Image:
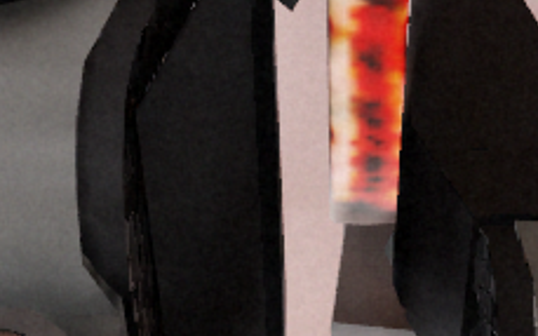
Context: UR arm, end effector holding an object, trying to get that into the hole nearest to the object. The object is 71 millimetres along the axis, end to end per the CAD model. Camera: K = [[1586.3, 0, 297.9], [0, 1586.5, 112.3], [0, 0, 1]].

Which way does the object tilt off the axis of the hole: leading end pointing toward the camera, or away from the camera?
toward
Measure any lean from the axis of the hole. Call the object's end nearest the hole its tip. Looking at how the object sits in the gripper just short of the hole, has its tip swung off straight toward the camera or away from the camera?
Its tip has swung 8° toward the camera.
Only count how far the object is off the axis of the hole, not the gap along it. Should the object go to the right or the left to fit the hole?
It should go to the right.
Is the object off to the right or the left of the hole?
It's off to the left.
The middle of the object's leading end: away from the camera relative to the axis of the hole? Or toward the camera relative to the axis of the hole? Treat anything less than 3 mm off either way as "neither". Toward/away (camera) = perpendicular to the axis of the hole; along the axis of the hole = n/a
neither
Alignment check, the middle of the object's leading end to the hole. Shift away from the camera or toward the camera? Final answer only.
away
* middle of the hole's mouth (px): (440, 250)
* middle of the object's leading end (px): (365, 221)
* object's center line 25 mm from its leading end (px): (367, 19)
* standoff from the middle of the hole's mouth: 7.6 mm
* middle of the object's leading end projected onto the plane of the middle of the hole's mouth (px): (365, 263)
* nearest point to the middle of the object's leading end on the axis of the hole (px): (443, 207)
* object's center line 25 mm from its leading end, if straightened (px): (364, 51)
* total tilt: 8°
